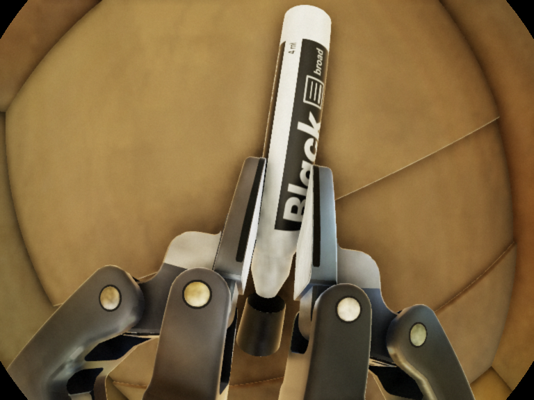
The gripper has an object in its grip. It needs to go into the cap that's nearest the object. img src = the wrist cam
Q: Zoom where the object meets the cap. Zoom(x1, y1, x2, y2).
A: zoom(180, 190, 360, 370)
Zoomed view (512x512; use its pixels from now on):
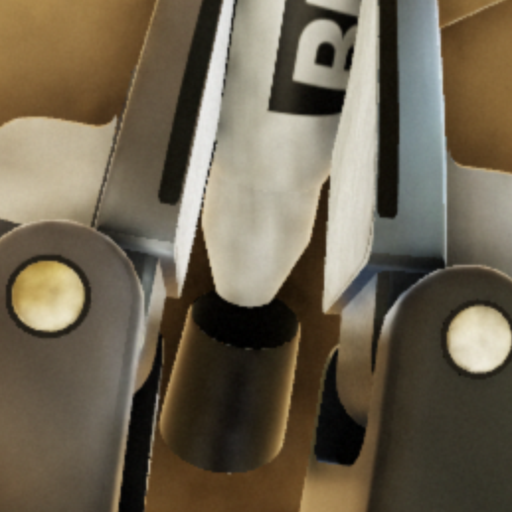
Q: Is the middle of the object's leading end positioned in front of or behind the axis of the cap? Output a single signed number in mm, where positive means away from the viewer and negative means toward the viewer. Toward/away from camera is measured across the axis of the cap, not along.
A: 2.6
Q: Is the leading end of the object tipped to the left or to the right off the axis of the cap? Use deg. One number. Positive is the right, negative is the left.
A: 1
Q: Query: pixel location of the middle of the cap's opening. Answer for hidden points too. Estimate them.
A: x=245, y=318
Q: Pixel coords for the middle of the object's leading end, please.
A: x=244, y=290
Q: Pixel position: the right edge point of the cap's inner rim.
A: x=298, y=327
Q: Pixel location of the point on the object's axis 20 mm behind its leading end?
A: x=268, y=158
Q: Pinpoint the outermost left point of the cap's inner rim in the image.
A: x=191, y=307
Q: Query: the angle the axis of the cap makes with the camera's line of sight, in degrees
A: 56
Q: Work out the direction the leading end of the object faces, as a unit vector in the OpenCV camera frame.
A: [-0.15, 0.98, 0.15]
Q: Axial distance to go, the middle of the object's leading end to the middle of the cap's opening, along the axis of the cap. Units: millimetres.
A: 2.9 mm
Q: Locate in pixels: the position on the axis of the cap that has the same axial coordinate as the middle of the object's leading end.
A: x=248, y=301
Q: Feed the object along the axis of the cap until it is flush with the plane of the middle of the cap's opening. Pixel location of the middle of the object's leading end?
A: x=241, y=307
